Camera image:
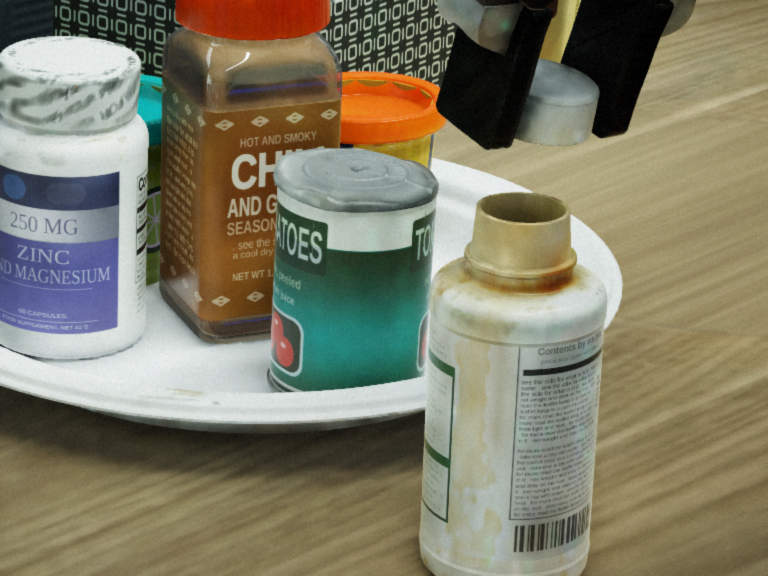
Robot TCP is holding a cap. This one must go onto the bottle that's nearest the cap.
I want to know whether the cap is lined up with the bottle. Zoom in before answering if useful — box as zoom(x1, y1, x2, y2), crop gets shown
zoom(420, 30, 660, 270)
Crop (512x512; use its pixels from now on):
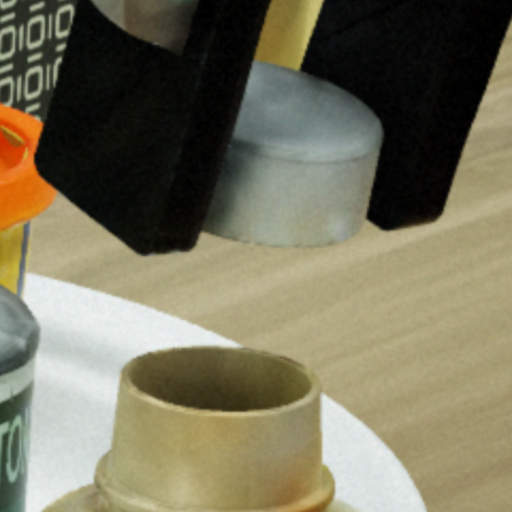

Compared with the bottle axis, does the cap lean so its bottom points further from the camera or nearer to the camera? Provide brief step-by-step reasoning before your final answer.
If it were straight, the cap would be seen about 71° from end-on
It's seen about 68° from end-on
Its rear end leans 71 - 68 = 3° nearer to the camera, so its bottom points further from the camera
=> further

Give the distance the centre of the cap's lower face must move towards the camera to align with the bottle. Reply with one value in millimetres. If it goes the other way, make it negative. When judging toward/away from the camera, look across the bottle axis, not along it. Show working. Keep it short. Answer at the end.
Bottom at (240, 197), bottle at (220, 378)
Gap along the axis ≈ 18.1 mm
Pushed straight on, it lands at (230, 351)
Its miss has a component of 27.3 px further from the camera
Scale that way ≈ 3.13 px/mm
Offset = 27.3 / 3.13 = 8.7 mm
=> 8.7

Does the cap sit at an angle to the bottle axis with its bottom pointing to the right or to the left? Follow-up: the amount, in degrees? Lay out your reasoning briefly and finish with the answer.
Bottom at (240, 197)
10 mm back along its center line: (261, 115)
If it were straight, that would be at (246, 110)
The difference has a component of 15.2 px to the right
At about 9.15 px/mm, that's 15.2 / 9.15 = 1.7 mm
Its rear end leans asin(1.7 / 10) = 10° that way, so its bottom points to the left
=> left, 10 degrees
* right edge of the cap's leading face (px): (363, 224)
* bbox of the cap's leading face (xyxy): [117, 142, 363, 253]
